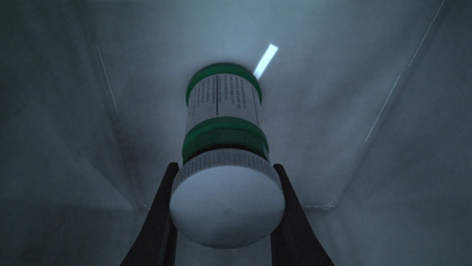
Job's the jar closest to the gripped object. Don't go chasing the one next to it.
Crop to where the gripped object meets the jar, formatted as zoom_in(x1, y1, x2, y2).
zoom_in(140, 60, 330, 250)
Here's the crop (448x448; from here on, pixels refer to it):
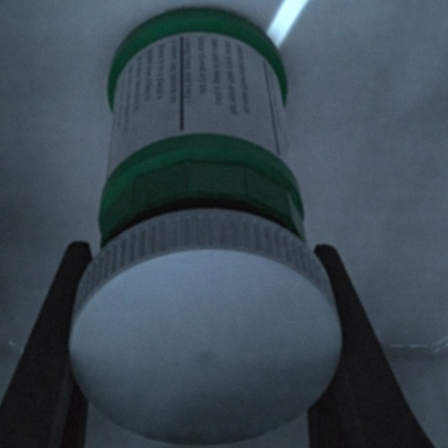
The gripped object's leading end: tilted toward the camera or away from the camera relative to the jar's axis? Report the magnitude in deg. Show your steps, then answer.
If it were straight, the gripped object would be seen about 56° from end-on
It's seen about 43° from end-on
Its rear end leans 56 - 43 = 13° toward the camera, so its leading end points away from the camera
Final answer: away, 13°
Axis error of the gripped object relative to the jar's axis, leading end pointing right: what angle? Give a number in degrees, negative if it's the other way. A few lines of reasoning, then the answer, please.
Leading end at (205, 315)
10 mm back along its center line: (207, 362)
If it were straight, that would be at (206, 372)
The difference has a component of 0.4 px right
At about 6.75 px/mm, that's 0.4 / 6.75 = 0.1 mm
Its rear end leans asin(0.1 / 10) = 1° that way, so its leading end points left
Final answer: -1
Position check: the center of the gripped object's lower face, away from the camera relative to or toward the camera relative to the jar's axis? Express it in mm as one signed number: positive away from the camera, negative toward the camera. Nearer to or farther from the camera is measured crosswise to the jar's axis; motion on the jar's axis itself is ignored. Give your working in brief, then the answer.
Leading end at (205, 315), jar at (203, 263)
Gap along the axis ≈ 9.3 mm
Pushed straight on, it lands at (203, 269)
Its miss has a component of 6.2 px away from the camera
Scale that way ≈ 3.69 px/mm
Offset = 6.2 / 3.69 = 1.7 mm
Final answer: 1.7
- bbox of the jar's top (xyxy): [98, 191, 306, 321]
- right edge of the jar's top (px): (307, 259)
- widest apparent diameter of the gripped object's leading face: 257 px
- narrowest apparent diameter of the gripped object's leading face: 194 px
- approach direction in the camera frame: [-0.05, -0.69, 0.72]
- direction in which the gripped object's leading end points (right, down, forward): [-0.05, -0.51, 0.86]
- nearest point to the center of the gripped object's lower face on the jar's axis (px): (204, 309)
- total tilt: 13°
